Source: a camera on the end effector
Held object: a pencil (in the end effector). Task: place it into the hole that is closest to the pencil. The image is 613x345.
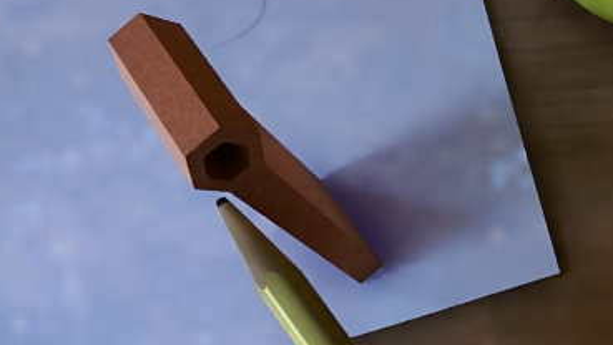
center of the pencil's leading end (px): (219, 198)
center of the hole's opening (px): (227, 161)
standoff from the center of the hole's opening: 9.5 mm
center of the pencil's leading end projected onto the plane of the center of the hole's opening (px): (194, 160)
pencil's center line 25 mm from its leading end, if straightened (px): (291, 308)
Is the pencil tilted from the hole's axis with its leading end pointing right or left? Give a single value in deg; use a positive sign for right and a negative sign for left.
-2
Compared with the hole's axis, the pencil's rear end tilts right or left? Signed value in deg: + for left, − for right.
-2
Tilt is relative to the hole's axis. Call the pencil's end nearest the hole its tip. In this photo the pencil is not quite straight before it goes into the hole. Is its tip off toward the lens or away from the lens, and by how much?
Toward the lens, 19°
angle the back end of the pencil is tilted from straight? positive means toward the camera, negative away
-19°
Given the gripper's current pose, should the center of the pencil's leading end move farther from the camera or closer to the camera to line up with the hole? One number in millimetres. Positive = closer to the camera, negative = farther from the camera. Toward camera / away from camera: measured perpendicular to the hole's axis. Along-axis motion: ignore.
-3.5
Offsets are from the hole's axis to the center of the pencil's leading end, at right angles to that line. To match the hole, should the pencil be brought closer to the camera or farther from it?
Farther
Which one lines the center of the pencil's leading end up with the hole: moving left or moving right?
right
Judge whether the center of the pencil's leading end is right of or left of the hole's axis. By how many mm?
left, 4.4 mm
